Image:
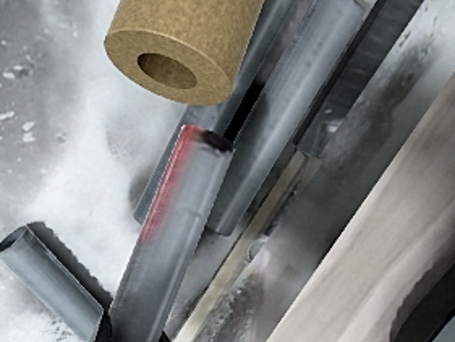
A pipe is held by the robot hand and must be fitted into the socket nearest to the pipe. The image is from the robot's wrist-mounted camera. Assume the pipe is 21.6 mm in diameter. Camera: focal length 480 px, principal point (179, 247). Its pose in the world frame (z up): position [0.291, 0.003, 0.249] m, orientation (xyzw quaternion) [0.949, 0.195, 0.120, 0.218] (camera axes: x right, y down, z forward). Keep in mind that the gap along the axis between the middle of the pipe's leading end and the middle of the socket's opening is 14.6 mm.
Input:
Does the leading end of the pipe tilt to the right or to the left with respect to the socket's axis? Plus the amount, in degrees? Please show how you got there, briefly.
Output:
Leading end at (208, 137)
50 mm back along its center line: (159, 261)
If it were straight, that would be at (163, 262)
The difference has a component of 3.5 px to the left
At about 2.69 px/mm, that's 3.5 / 2.69 = 1.3 mm
Its tail end leans asin(1.3 / 50) = 1° that way, so its leading end points to the right
So: 1° right
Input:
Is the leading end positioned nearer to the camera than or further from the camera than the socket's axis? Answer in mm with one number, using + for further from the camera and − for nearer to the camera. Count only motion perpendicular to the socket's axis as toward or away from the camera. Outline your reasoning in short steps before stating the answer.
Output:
Leading end at (208, 137), socket at (167, 72)
Gap along the axis ≈ 14.6 mm
Pushed straight in, it lands at (221, 102)
Its miss has a component of 8.3 px further from the camera
Scale that way ≈ 1.13 px/mm
Offset = 8.3 / 1.13 = 7.3 mm
So: 7.3
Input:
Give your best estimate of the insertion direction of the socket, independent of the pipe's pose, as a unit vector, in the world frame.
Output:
[0.03, 0.88, -0.47]
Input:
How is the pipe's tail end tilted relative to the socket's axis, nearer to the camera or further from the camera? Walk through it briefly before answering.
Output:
If it were straight, the pipe would be seen about 71° from end-on
It's seen about 77° from end-on
Its tail end leans 77 - 71 = 6° further from the camera, so its leading end points nearer to the camera
So: Further
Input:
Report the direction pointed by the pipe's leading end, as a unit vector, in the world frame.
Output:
[0.04, 0.92, -0.38]
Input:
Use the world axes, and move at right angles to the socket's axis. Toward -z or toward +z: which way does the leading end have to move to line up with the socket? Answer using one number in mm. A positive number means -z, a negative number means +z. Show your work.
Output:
Move to the right ≈ -22.7 mm, along [0.97, 0.08, 0.22]
Move further from the camera ≈ -7.4 mm, along [0.23, -0.46, -0.86]
z: -22.7 × 0.22 + -7.4 × -0.86 = 1.4 mm
So: -1.4
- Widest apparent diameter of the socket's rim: 65 px
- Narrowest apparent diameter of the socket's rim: 27 px
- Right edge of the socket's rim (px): (197, 84)
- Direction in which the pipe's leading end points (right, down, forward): [0.37, -0.93, 0.00]
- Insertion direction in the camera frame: [0.34, -0.94, 0.10]
